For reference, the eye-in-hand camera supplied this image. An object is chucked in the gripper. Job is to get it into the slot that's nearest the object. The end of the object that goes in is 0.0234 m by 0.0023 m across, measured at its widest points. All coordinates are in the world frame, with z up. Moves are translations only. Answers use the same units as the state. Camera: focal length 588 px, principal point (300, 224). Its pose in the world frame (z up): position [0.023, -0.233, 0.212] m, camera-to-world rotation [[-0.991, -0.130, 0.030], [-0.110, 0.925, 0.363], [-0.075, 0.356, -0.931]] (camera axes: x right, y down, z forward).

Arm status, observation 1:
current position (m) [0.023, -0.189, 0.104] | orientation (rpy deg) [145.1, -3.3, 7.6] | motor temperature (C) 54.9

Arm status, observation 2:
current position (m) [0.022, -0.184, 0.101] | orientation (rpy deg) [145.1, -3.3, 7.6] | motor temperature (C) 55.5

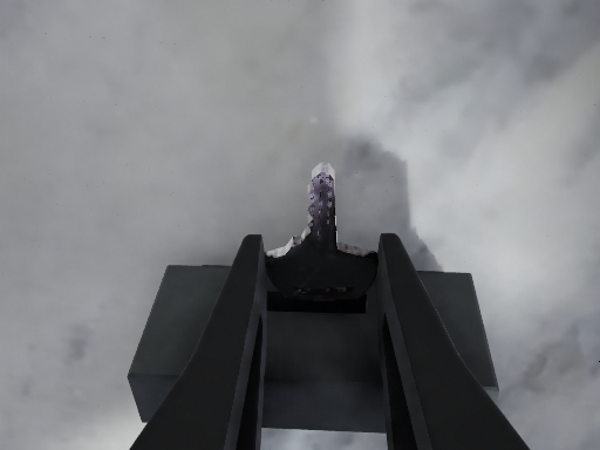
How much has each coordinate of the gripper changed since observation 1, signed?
[-0.001, 0.005, -0.003]
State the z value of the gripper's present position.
0.101 m
